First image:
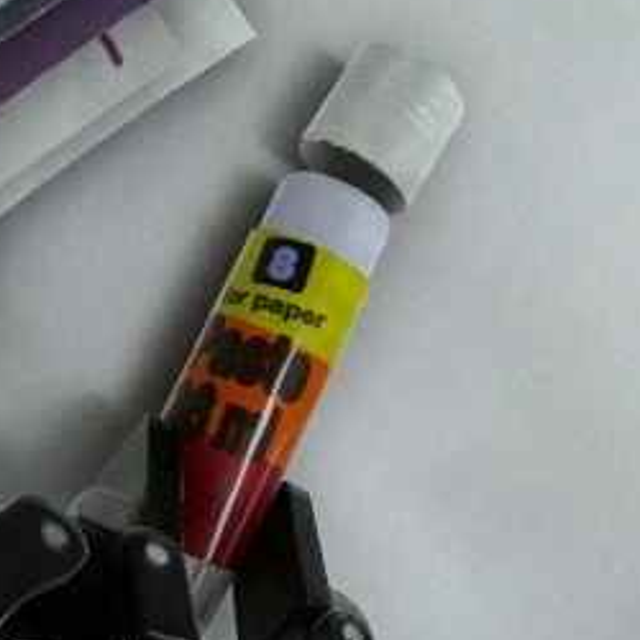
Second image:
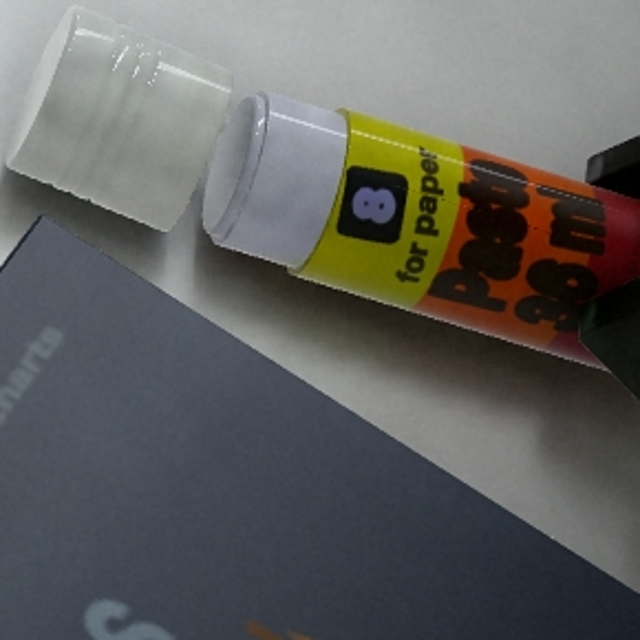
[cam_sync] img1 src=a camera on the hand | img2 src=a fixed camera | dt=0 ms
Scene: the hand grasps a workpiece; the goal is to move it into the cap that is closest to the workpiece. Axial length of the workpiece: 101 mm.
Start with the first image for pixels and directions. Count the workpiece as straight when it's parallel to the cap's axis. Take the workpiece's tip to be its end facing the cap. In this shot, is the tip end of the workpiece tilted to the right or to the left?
It's tilted to the left.
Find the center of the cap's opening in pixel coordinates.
[350, 178]
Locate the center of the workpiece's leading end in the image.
[339, 198]
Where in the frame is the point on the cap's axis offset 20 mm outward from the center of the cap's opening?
[305, 250]
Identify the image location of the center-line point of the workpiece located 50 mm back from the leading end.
[244, 399]
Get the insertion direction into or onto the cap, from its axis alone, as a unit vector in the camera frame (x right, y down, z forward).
[0.53, -0.81, 0.24]
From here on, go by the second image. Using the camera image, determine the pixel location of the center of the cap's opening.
[198, 151]
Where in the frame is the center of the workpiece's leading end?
[227, 163]
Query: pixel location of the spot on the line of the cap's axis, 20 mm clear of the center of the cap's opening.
[308, 197]
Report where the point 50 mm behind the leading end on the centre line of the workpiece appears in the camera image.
[505, 249]
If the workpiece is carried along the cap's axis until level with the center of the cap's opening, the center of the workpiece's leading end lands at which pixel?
[198, 151]
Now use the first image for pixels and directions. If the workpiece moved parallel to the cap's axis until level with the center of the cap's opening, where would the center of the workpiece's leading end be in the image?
[351, 179]
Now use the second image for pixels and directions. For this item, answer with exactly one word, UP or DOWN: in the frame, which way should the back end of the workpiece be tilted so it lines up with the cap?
DOWN
